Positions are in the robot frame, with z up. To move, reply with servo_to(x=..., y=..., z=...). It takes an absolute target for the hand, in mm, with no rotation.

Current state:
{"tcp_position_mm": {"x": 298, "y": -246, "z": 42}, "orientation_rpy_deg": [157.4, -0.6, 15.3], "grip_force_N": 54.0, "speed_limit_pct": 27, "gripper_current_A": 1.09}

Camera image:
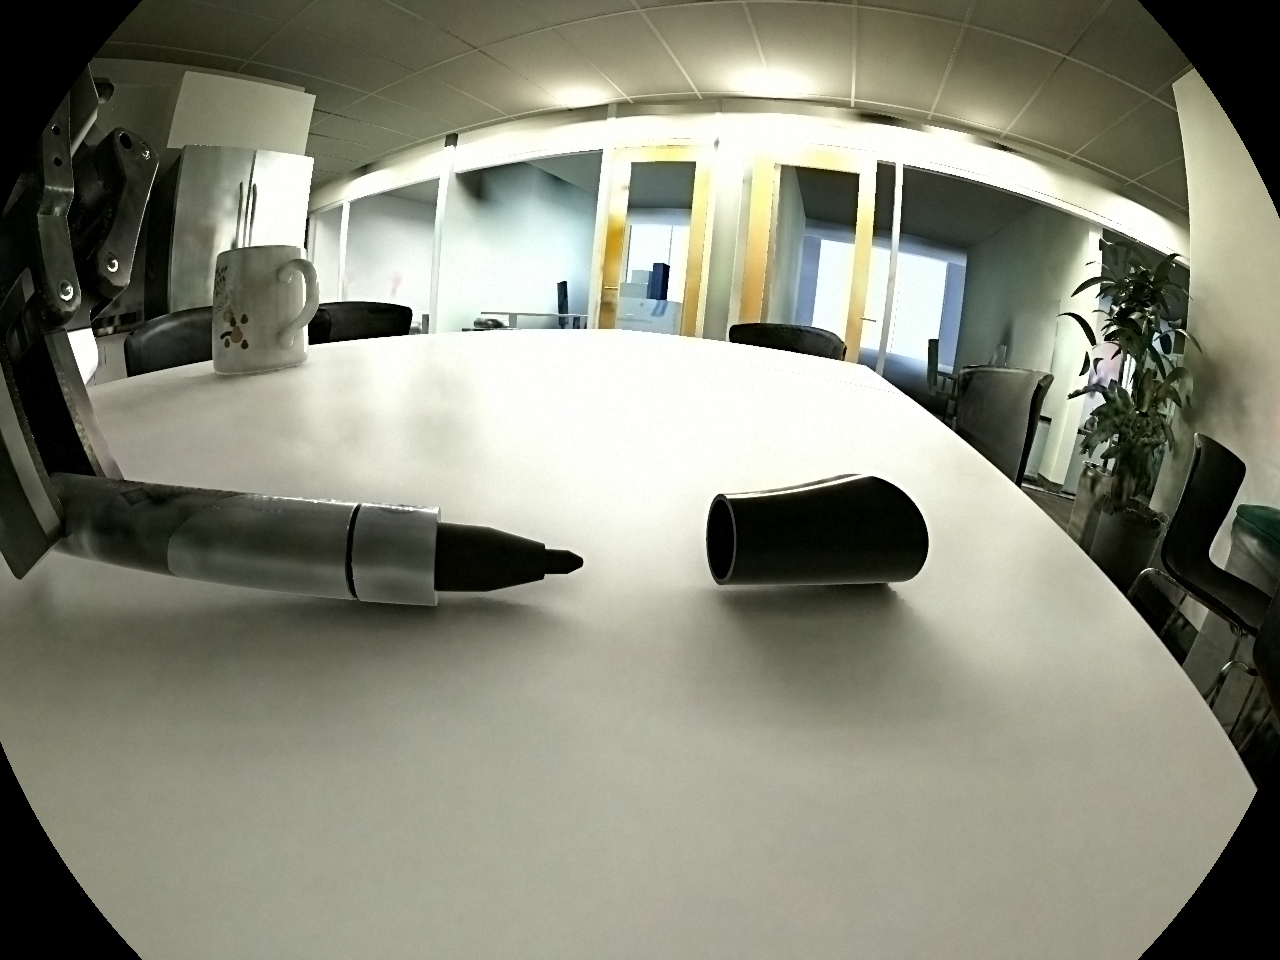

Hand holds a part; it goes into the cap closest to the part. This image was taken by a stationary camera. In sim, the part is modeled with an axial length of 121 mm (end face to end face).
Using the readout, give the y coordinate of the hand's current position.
-246
